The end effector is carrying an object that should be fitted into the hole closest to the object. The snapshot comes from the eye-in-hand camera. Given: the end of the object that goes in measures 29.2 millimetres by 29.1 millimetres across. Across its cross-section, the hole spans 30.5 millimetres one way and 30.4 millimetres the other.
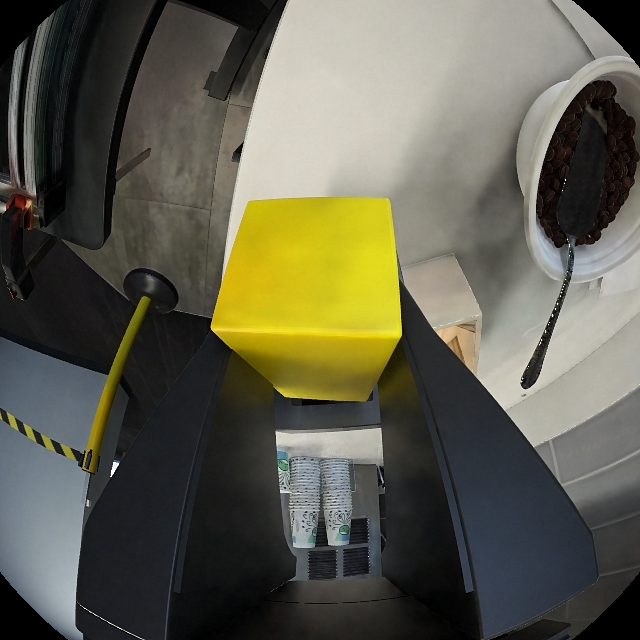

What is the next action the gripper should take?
Twist the object 7° counterclockwise, as seen from its back end. Then push it straight in.
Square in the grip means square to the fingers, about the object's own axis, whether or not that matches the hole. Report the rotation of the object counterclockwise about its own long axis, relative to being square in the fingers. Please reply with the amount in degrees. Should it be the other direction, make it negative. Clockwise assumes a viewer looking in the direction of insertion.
-7
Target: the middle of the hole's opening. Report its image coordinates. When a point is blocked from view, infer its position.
(330, 364)
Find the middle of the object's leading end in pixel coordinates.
(327, 360)
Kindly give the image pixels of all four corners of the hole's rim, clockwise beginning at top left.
(290, 331), (365, 325), (373, 400), (291, 406)
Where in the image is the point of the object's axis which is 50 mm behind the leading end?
(312, 285)
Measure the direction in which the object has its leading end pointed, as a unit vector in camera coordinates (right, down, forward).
[0.09, 0.43, 0.90]
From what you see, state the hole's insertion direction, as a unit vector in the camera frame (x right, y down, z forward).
[0.09, 0.41, 0.91]
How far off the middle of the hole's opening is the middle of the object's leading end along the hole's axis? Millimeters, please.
7.1 mm
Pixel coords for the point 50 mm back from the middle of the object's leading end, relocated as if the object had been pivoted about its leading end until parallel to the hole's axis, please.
(312, 288)
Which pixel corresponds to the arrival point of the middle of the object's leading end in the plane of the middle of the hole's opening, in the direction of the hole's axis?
(328, 365)
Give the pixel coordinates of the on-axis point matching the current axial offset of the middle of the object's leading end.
(328, 359)
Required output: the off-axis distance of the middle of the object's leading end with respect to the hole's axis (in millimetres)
0.5 mm
